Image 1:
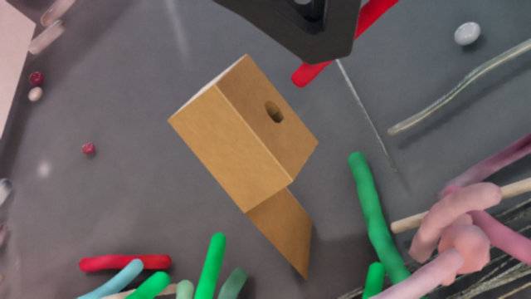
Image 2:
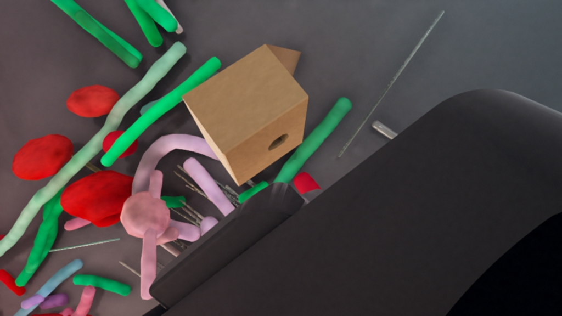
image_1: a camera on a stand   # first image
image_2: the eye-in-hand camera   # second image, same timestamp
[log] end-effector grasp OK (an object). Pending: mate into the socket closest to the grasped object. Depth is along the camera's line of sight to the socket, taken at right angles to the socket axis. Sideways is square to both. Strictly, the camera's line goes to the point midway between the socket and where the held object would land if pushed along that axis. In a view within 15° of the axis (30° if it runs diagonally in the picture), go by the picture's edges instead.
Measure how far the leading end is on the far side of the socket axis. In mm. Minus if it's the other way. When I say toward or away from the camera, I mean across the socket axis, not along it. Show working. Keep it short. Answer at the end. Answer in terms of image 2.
Image 2: leading end at (298, 175), socket at (278, 142)
Image 1: leading end at (295, 83), socket at (274, 112)
Let g be the gap along the axis, d the offset away from image 2's camera, and s the offset to the right in image 2
s ≈ -1.5 mm
In image 2 it looks 12.5 mm out along the axis: 0.96 g + 0.28 d = 12.5
In image 1 it looks -3.7 mm across the axis (down is positive): 0.95 d - 0.31 s = -3.7
Solving: g = 14.3 mm, d = -4.4 mm
Final answer: -4.4
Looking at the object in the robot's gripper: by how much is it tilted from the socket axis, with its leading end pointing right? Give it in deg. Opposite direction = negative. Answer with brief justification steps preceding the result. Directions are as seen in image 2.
Leading end at (298, 175)
10 mm back along its center line: (315, 199)
If it were straight, that would be at (316, 199)
The difference has a component of 1.0 px left
At about 3.12 px/mm, that's 1.0 / 3.12 = 0.3 mm
Its back end leans asin(0.3 / 10) = 2° that way, so its leading end points right
Final answer: +2
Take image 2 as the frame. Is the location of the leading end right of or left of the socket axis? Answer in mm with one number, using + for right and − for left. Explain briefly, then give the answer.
Leading end at (298, 175), socket at (278, 142)
Gap along the axis ≈ 14.4 mm
Pushed straight in, it lands at (272, 141)
Its miss has a component of 4.5 px left
Scale that way ≈ 2.91 px/mm
Offset = 4.5 / 2.91 = 1.5 mm
Final answer: -1.5
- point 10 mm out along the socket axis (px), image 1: (295, 96)
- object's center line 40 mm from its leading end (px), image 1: (381, 6)
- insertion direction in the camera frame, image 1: [-0.71, 0.49, 0.51]
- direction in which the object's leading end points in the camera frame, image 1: [-0.63, 0.54, 0.56]
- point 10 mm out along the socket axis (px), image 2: (295, 164)
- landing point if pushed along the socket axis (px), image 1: (264, 105)
